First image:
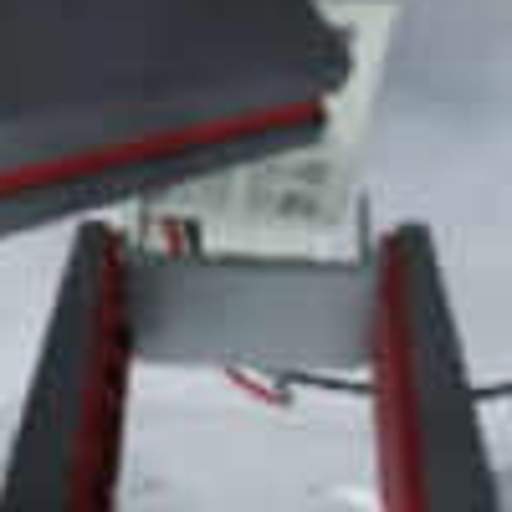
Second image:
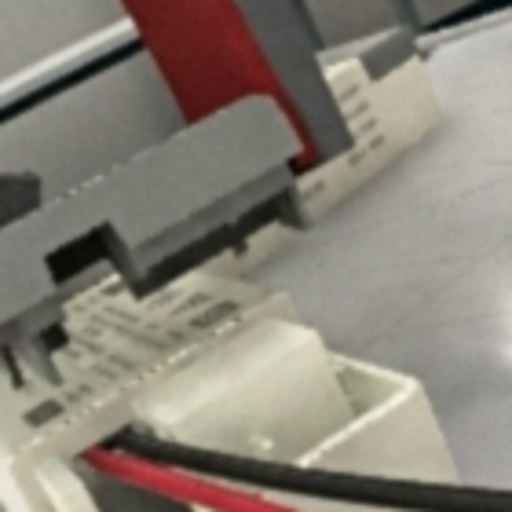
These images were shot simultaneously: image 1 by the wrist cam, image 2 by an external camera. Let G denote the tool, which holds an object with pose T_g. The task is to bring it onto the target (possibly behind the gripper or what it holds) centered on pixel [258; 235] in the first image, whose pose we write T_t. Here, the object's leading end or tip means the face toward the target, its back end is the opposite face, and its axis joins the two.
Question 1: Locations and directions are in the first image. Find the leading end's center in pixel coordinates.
(254, 237)
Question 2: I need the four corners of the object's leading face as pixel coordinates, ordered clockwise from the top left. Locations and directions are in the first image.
(143, 186), (367, 192), (355, 282), (151, 277)
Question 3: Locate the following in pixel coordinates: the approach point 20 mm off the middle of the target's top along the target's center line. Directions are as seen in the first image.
(253, 336)
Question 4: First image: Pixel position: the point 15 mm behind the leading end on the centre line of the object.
(251, 306)
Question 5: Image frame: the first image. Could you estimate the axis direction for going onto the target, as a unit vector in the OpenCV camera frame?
[0.08, -0.81, 0.59]
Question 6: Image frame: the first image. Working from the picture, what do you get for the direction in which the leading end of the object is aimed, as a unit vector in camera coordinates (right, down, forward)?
[0.08, -0.69, 0.72]
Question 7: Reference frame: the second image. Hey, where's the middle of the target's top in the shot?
(222, 367)
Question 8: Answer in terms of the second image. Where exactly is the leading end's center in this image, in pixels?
(161, 314)
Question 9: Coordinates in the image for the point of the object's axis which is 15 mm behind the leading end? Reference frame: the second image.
(98, 203)
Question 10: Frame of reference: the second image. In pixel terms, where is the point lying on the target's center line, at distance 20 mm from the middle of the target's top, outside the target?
(144, 209)
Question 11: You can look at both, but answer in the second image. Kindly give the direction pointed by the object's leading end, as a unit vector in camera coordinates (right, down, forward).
[0.49, 0.87, 0.07]
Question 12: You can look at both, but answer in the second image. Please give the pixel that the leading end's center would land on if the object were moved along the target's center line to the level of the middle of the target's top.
(184, 360)
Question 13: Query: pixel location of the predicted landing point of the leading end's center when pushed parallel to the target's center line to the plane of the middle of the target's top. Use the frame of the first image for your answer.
(255, 205)
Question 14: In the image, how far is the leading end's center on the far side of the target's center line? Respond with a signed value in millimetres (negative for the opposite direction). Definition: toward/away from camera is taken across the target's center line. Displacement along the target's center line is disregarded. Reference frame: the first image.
-9
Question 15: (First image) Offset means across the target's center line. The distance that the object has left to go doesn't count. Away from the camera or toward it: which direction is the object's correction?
Away from the camera.
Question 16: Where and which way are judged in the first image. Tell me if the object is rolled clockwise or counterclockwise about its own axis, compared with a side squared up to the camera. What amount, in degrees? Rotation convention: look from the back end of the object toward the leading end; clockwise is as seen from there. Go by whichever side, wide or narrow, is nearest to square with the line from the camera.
Counterclockwise, 1°
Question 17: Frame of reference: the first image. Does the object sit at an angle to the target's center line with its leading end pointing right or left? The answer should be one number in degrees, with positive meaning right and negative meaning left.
-1
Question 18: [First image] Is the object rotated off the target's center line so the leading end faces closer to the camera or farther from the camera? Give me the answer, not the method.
Farther
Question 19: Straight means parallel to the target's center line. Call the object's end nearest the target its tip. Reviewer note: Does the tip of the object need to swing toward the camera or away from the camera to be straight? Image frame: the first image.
The tip needs to swing 10° toward the camera.
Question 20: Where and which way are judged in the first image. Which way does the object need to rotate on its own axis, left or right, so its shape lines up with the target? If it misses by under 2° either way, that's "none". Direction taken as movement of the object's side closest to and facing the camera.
Right
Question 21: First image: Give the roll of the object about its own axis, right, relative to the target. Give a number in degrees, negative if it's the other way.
-4
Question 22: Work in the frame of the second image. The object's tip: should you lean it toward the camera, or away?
away
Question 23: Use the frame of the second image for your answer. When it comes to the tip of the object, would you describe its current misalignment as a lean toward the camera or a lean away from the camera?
Toward
